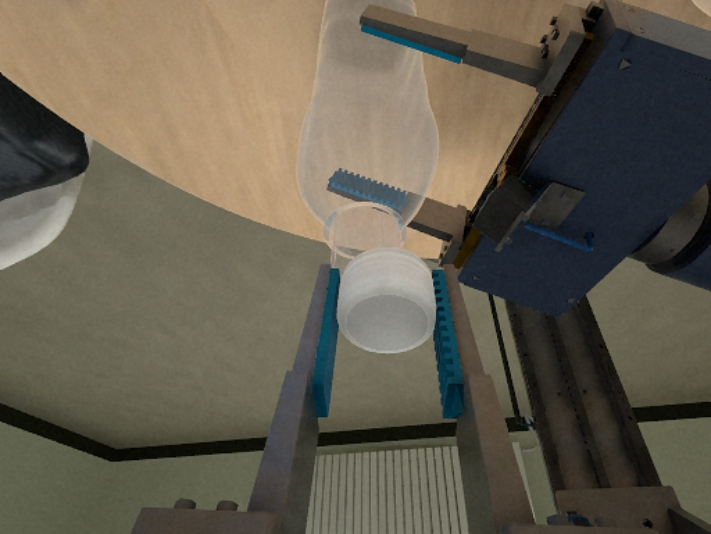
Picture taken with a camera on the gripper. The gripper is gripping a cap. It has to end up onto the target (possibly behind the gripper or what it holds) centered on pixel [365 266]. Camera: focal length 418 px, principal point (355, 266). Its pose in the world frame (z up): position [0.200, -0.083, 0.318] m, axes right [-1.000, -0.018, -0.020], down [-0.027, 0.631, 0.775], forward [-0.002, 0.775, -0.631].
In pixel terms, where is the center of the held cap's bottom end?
(386, 279)

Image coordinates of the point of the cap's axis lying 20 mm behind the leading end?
(386, 320)

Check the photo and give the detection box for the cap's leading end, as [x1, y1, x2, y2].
[342, 244, 430, 310]

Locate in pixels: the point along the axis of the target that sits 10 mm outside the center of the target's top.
(364, 288)

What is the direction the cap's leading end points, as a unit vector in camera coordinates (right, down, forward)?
[0.05, -0.63, 0.77]

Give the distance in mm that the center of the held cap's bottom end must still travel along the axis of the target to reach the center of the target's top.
7.0 mm

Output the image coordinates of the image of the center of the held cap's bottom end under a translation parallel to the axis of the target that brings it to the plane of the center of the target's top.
(386, 264)

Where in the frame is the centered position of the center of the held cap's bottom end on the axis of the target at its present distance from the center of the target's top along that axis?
(364, 281)

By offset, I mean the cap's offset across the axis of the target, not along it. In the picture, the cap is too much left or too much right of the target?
Too much right

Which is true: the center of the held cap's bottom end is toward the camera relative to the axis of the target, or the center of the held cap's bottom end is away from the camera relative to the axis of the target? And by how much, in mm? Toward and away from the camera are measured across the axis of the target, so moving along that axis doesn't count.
Toward, 1.0 mm

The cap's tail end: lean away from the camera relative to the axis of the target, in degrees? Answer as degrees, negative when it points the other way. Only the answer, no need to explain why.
-12

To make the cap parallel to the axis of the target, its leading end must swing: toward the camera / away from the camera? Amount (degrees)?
Toward, 12°

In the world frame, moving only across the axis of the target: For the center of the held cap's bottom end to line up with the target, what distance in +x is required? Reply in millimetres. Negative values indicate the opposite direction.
+7.8

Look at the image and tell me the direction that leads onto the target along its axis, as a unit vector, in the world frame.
[0.00, 0.00, -1.00]

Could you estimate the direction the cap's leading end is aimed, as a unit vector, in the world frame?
[-0.03, 0.20, -0.98]
